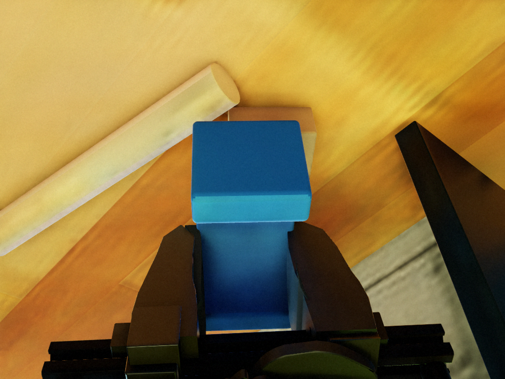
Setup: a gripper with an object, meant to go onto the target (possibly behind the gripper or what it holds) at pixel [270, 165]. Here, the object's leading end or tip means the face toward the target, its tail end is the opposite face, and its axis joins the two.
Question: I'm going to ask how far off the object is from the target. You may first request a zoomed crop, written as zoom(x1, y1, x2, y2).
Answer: zoom(130, 30, 420, 320)
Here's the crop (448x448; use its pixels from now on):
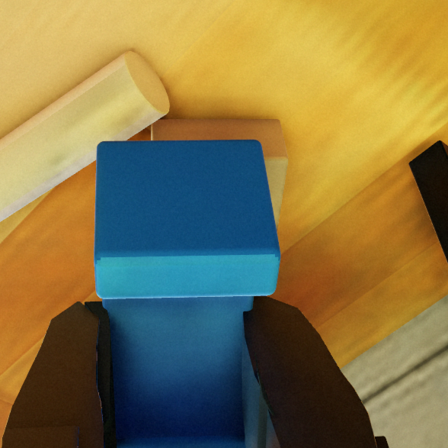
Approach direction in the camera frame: [-0.06, -0.70, 0.71]
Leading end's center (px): (175, 256)
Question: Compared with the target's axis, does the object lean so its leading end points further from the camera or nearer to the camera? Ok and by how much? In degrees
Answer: 0.5° nearer
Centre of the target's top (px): (217, 209)
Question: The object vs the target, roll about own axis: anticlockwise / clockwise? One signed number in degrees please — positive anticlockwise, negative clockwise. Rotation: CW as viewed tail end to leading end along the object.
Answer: -0.2
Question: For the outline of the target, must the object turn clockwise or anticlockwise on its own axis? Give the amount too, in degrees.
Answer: 0.2° anticlockwise
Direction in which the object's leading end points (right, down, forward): [-0.06, -0.71, 0.70]
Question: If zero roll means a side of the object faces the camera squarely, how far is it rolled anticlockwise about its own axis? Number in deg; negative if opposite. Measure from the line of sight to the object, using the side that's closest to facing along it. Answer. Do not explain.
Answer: -3.7
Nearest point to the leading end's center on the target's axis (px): (226, 287)
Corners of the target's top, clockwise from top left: (152, 158), (288, 156), (275, 254), (152, 257)
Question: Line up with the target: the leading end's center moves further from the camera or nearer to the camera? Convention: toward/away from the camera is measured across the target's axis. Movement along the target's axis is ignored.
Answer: Further
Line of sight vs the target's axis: 42.9°
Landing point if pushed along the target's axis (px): (170, 177)
